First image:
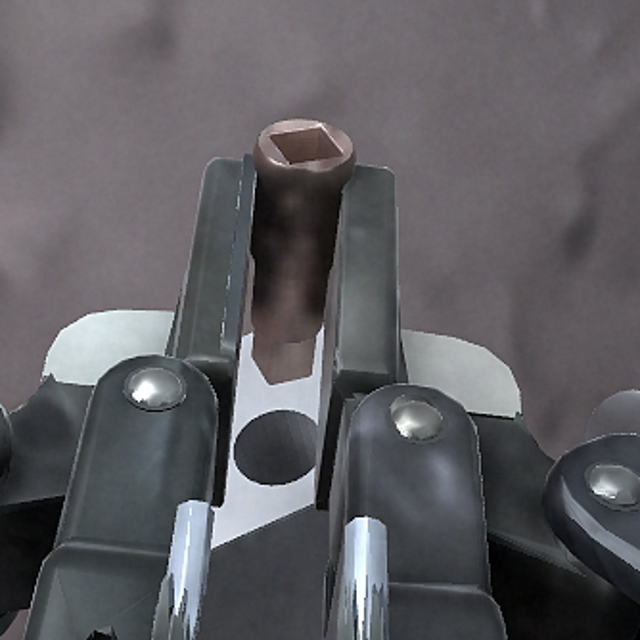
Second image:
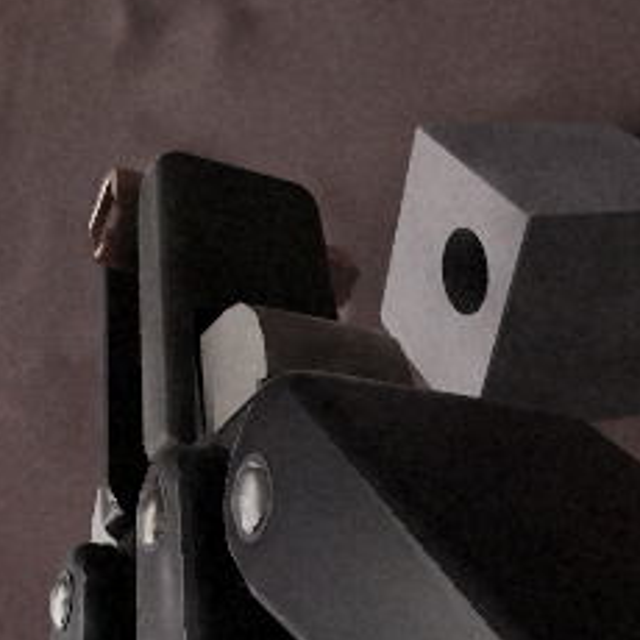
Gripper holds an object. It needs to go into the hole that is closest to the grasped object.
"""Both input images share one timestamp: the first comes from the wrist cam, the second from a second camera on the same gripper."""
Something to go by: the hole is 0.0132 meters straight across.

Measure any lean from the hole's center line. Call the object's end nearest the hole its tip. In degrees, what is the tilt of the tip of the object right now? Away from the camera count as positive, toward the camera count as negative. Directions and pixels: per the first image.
-7°

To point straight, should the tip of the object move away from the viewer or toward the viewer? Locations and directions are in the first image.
away

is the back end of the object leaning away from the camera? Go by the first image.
yes

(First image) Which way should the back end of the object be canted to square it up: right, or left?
It should be canted left.

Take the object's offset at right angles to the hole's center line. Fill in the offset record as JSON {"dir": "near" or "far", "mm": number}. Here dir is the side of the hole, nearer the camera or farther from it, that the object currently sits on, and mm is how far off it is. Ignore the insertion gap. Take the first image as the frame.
{"dir": "near", "mm": 4}

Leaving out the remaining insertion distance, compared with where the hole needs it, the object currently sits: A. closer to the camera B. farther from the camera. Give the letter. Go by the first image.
A

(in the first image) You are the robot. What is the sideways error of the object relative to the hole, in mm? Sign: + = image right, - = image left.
+3 mm

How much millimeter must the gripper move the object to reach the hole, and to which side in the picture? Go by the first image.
3 mm to the left
